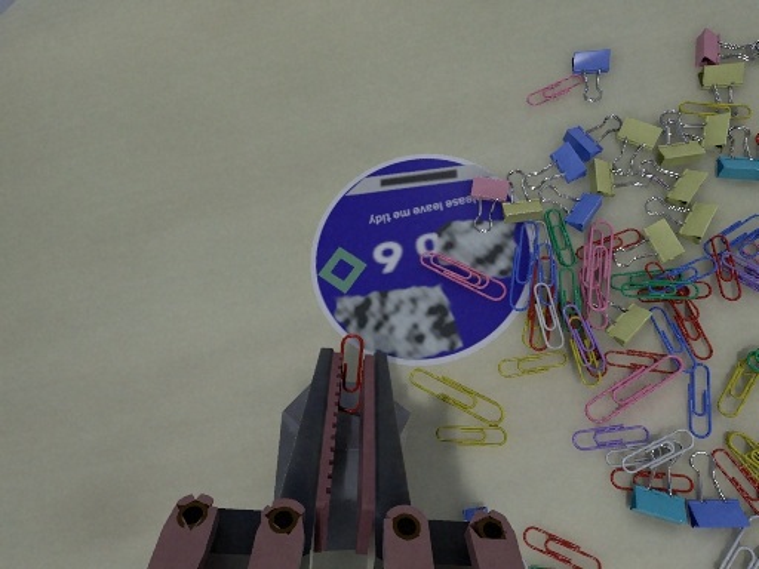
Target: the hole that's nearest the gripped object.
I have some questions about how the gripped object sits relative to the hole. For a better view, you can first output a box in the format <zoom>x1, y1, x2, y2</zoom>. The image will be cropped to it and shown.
<zoom>270, 300, 420, 450</zoom>
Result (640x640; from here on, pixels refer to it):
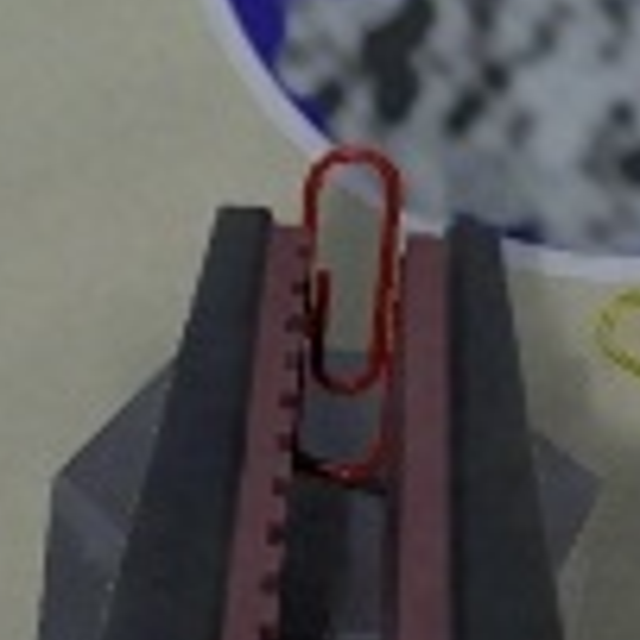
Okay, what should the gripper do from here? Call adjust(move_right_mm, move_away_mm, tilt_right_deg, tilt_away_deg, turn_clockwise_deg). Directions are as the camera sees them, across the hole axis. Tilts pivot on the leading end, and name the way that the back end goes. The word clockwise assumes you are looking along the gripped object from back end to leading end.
adjust(0.1, 5.9, 3, 8, 23)
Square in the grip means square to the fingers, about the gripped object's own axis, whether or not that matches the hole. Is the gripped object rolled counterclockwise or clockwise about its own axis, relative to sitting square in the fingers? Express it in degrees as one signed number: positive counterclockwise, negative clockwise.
1.9
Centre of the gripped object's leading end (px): (335, 480)
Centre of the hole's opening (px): (337, 474)
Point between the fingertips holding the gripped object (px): (349, 335)
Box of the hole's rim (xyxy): [279, 450, 397, 499]
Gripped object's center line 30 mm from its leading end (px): (362, 187)
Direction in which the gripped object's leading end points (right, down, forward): [-0.10, 0.88, 0.46]
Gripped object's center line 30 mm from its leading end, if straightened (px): (384, 161)
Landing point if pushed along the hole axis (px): (330, 515)
